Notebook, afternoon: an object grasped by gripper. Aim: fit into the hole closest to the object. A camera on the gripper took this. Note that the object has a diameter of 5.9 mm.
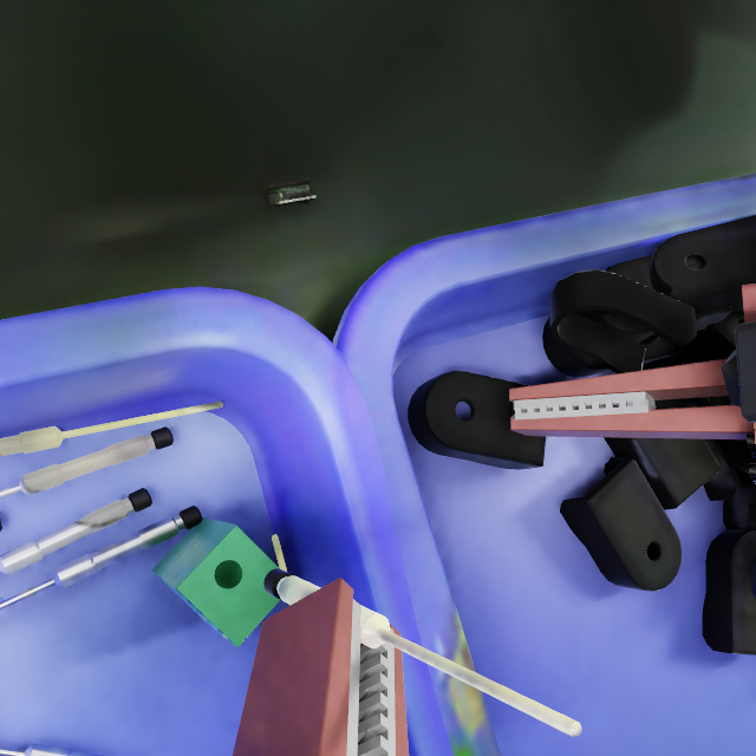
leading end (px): [274, 581]
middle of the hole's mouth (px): [228, 574]
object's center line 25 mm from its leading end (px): [330, 608]
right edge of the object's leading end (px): [286, 580]
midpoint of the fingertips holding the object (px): [331, 631]
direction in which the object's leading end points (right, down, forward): [-0.54, 0.00, 0.84]
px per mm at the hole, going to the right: 4.0
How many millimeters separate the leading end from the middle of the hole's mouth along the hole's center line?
Can't tell exactly from nearly end-on: about 20 to 42 mm. A side view would settle it.
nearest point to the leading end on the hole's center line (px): [254, 586]
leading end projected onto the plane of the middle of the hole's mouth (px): [246, 569]
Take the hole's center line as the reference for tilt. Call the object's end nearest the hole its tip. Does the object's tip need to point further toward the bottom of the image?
Yes
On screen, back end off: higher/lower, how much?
Lower, 6°
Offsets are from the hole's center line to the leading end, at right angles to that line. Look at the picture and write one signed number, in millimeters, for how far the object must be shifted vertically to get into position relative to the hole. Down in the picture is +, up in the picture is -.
+1 mm
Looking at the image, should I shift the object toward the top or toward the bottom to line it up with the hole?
Shift it toward the bottom of the image.
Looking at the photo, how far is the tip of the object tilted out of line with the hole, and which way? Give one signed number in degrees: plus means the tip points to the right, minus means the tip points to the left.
-10°
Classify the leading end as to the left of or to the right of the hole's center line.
right
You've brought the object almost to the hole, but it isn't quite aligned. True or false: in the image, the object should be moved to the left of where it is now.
True
